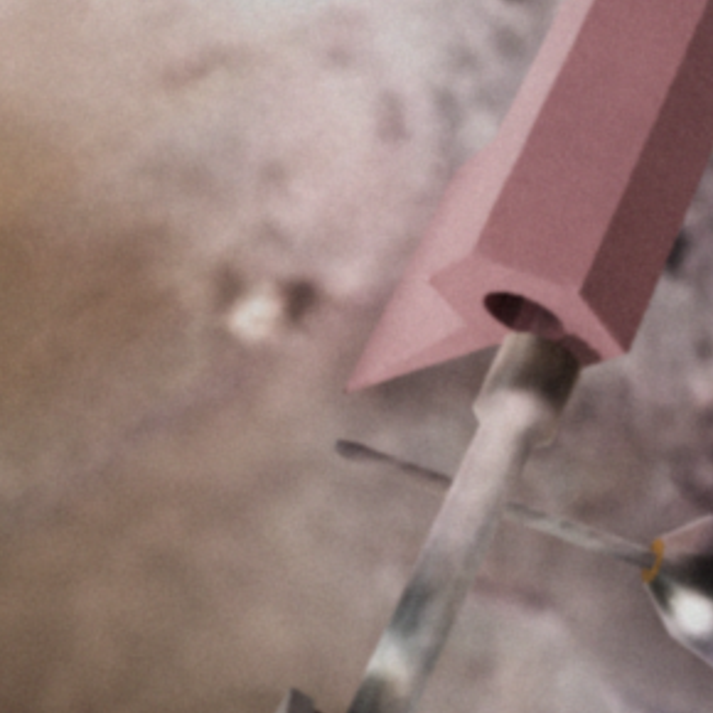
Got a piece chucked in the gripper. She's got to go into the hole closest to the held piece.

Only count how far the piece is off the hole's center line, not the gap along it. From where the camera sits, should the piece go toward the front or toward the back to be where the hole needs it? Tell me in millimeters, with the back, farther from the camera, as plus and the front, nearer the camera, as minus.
-3 mm
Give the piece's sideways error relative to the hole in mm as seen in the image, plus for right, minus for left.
+5 mm
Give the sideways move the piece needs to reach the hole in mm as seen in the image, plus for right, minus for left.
-5 mm
